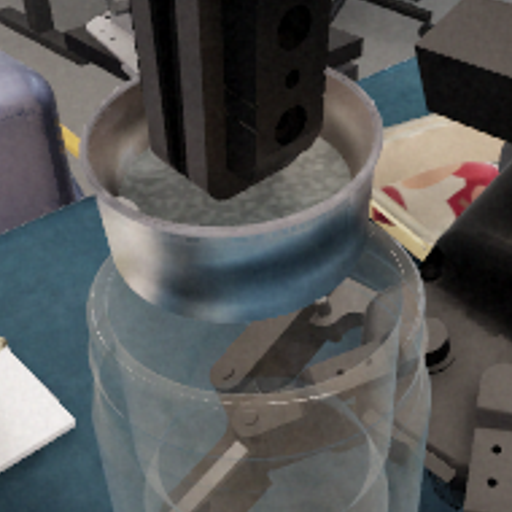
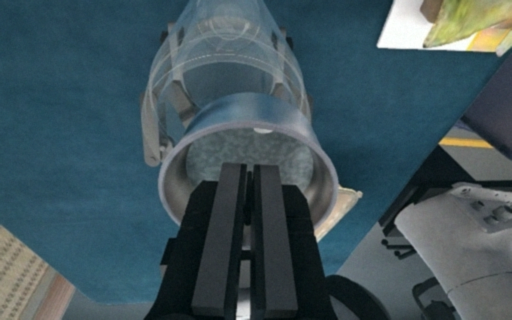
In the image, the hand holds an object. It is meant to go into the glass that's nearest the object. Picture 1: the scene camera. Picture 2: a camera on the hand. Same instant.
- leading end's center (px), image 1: [238, 225]
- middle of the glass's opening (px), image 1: [254, 283]
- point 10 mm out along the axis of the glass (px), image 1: [251, 239]
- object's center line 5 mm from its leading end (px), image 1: [236, 205]
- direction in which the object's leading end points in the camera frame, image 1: [0.06, 0.72, 0.69]
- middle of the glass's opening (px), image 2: [229, 135]
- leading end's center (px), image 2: [250, 155]
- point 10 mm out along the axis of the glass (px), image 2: [229, 153]
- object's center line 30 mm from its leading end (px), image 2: [247, 224]
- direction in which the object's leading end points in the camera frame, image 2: [0.00, -0.61, 0.79]
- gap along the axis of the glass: 7.8 mm
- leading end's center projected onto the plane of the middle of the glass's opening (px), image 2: [249, 142]
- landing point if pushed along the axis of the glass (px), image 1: [240, 259]
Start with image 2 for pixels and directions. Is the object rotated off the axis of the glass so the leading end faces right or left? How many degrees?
right, 5 deg
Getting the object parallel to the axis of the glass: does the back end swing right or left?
right
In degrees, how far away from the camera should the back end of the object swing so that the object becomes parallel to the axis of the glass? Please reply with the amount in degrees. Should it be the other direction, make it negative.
6
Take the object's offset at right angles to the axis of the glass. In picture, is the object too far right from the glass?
Yes
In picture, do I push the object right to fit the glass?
No
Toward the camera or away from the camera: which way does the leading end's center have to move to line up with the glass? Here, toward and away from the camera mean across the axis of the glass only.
toward
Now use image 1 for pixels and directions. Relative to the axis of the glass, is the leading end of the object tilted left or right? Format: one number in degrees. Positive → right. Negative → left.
1
